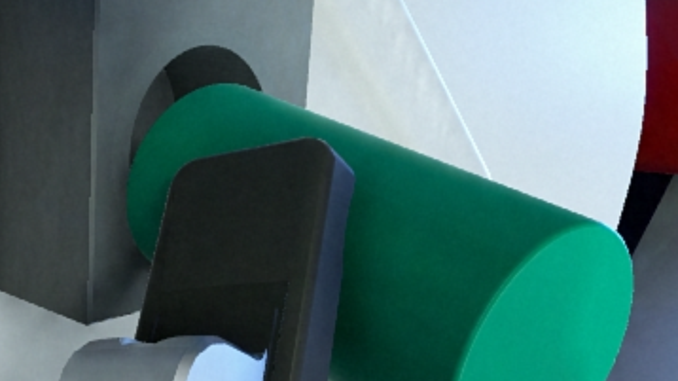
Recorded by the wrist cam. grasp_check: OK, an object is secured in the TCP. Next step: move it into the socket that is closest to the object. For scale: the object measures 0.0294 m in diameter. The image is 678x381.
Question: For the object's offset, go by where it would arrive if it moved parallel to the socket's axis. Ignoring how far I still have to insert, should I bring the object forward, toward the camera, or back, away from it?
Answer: I should bring it back.
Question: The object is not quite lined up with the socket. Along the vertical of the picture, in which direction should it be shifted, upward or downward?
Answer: Upward
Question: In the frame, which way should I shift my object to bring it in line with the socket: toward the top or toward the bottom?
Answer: top
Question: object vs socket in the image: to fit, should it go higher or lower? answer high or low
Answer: high
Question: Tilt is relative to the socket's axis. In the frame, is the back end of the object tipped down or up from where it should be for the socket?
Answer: down
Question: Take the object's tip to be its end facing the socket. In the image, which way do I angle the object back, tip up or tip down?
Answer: Tip down
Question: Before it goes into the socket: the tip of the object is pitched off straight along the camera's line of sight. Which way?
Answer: Away from the lens
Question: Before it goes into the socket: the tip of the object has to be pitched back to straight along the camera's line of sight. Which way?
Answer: Toward the lens
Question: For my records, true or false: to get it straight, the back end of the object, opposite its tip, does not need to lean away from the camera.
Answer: False
